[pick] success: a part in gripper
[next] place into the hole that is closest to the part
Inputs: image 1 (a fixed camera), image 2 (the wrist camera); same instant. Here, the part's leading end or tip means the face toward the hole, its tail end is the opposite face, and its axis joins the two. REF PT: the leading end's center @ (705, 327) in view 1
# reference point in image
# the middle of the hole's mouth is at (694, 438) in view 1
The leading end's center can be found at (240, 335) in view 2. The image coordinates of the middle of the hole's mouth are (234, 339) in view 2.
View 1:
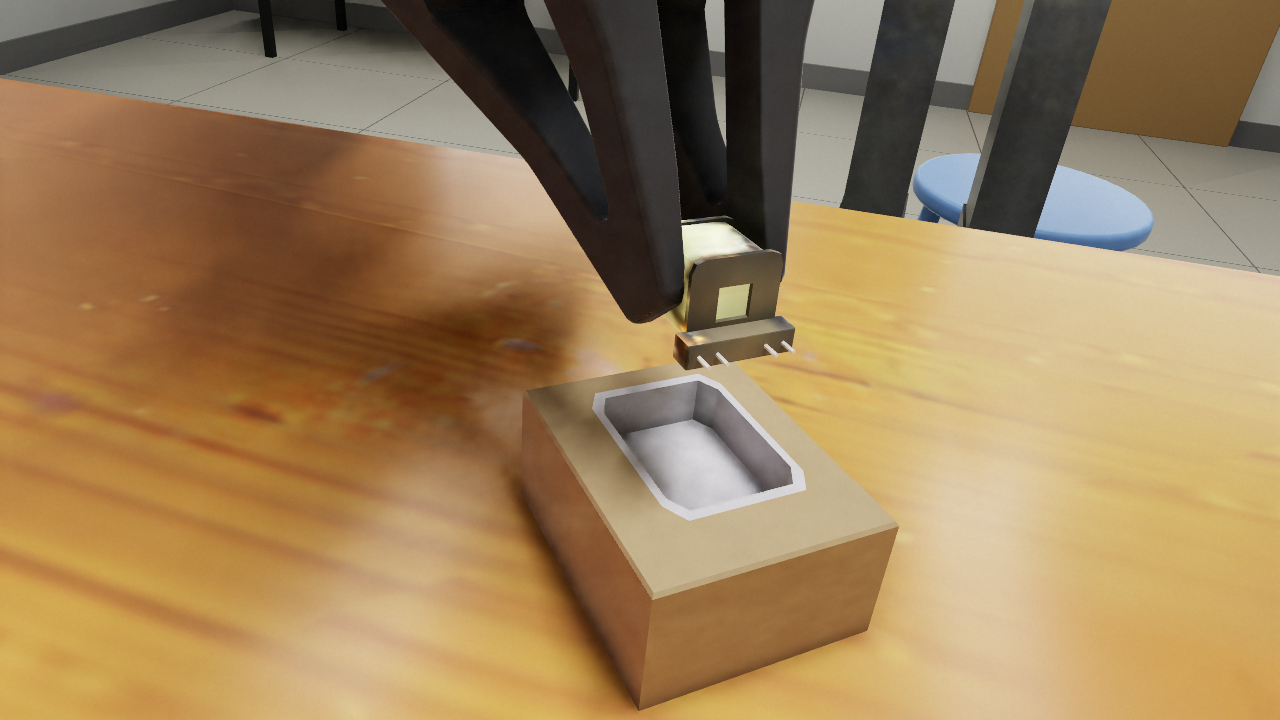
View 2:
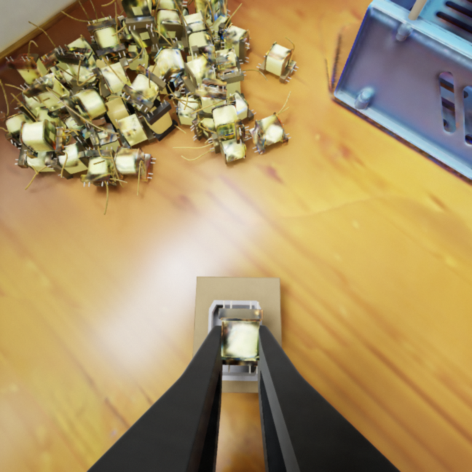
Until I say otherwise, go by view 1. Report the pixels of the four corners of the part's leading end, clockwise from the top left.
(617, 297), (714, 283), (803, 361), (694, 382)

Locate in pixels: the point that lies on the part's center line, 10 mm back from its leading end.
(713, 265)

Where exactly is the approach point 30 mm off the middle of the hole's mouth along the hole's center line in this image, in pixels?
(717, 271)

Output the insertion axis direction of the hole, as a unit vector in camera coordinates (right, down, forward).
[-0.08, 0.85, 0.52]

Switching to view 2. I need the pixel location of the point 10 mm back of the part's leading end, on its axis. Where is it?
(240, 338)

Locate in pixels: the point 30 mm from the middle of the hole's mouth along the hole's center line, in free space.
(232, 345)

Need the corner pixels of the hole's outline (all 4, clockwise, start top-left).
(212, 304), (258, 305), (259, 376), (209, 375)

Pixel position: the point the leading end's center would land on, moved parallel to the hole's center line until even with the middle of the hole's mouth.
(240, 332)

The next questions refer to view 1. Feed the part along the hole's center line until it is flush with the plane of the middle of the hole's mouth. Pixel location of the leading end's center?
(688, 452)

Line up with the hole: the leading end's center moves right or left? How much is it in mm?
Right, 1 mm

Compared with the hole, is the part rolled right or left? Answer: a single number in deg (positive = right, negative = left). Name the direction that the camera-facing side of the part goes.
-1

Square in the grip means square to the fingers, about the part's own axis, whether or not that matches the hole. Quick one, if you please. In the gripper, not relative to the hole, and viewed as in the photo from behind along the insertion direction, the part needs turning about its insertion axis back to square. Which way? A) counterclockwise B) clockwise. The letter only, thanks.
A

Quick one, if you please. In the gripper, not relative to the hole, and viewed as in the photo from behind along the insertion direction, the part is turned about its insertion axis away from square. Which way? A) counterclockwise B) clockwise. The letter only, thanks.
B

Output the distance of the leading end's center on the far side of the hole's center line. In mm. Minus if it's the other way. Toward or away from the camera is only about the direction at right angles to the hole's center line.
-4

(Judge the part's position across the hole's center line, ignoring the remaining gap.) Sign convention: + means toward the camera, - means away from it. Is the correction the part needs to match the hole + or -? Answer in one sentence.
The correction is -.

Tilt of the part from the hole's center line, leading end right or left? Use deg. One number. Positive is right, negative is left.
1

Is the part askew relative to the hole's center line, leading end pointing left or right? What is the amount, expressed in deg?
Right, 1°

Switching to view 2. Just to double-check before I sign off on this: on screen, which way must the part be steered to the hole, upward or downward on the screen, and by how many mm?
Downward, 3 mm

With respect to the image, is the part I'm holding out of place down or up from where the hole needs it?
up
